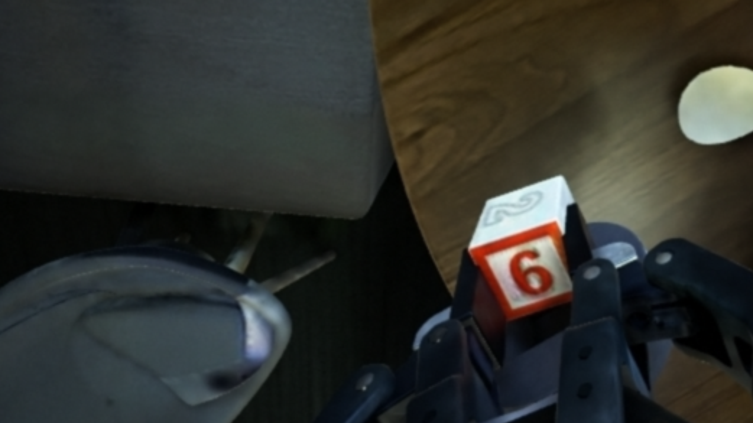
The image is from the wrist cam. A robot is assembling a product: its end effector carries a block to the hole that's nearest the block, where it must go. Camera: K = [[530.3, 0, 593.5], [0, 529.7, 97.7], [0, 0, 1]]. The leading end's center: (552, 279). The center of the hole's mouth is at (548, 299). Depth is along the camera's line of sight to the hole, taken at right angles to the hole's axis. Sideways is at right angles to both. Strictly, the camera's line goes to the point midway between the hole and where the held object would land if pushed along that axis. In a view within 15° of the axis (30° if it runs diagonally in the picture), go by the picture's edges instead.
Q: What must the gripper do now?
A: Tilt the block's rear end 9.9° to the left, pivoting on its leading end. Twist it 6.7° anticlockwise, as seen from its rear end. Move the block 5 mm to the left and 2 mm nearer to the camera. Then guide it straight in.
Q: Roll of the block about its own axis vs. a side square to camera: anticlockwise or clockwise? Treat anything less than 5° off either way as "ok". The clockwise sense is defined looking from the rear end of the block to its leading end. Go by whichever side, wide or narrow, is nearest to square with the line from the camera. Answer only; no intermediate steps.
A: Clockwise
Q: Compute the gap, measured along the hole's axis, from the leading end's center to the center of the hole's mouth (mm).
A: 4 mm
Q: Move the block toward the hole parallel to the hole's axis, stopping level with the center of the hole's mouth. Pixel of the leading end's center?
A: (558, 287)
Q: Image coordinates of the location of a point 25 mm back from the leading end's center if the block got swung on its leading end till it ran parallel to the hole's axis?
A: (512, 227)
